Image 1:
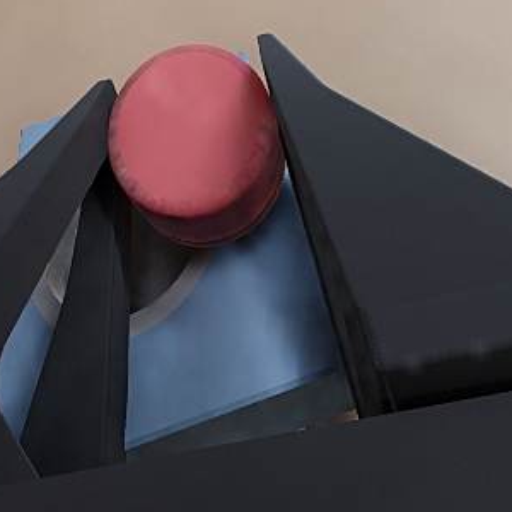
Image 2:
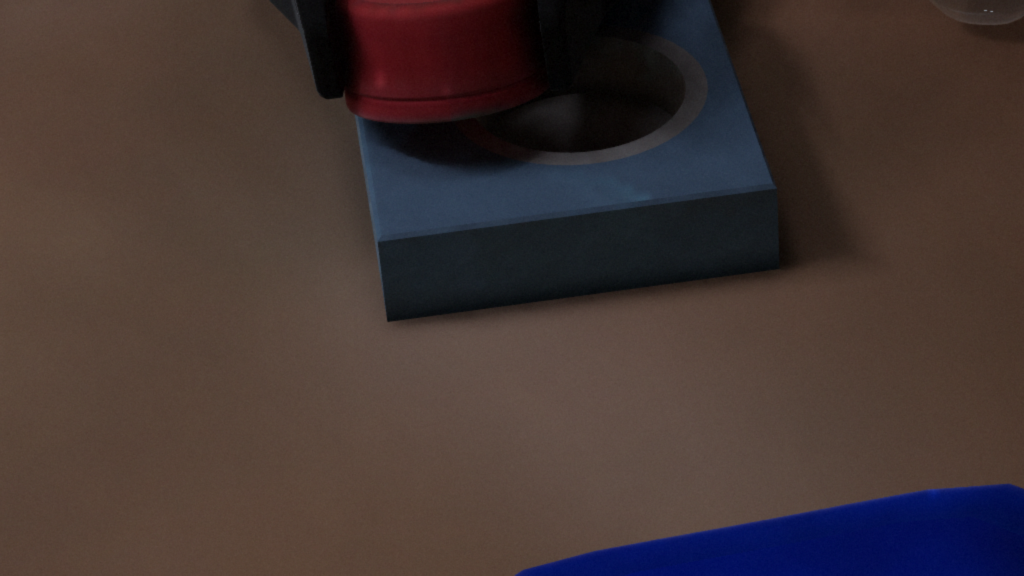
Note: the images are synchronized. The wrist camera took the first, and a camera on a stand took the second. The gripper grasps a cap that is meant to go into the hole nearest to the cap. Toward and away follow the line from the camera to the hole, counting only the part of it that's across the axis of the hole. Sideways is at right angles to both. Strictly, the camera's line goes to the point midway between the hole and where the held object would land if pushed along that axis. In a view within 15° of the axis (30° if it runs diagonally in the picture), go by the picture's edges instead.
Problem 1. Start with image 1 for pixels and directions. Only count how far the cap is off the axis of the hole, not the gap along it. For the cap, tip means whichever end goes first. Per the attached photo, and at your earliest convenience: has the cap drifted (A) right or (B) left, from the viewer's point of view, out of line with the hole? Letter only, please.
A

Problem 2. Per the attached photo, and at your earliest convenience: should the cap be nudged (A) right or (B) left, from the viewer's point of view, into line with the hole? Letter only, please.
B

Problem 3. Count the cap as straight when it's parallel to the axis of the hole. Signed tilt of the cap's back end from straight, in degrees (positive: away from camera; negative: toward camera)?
-15°

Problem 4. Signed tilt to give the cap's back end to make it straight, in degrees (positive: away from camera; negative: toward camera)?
+15°

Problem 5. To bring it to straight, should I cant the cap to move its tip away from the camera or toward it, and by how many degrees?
Tip toward the camera, 15°
